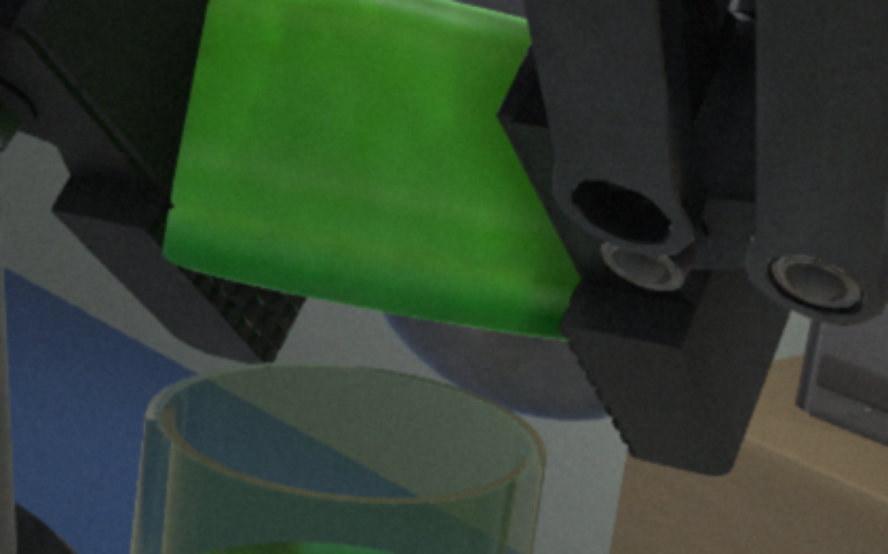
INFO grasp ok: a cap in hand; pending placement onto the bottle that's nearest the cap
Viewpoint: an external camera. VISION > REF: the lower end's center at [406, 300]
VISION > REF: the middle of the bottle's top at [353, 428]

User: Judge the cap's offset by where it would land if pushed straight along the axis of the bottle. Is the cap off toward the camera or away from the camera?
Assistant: away from the camera

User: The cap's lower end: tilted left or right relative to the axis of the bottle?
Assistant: left

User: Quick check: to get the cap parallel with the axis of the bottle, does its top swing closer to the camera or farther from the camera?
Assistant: closer

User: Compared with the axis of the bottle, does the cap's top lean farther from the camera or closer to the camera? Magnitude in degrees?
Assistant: farther, 13°
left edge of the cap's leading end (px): [163, 256]
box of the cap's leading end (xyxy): [161, 256, 634, 346]
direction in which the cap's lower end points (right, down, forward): [-0.19, 0.97, 0.11]

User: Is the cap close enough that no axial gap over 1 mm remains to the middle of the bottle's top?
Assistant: no
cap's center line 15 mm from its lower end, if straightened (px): [433, 71]
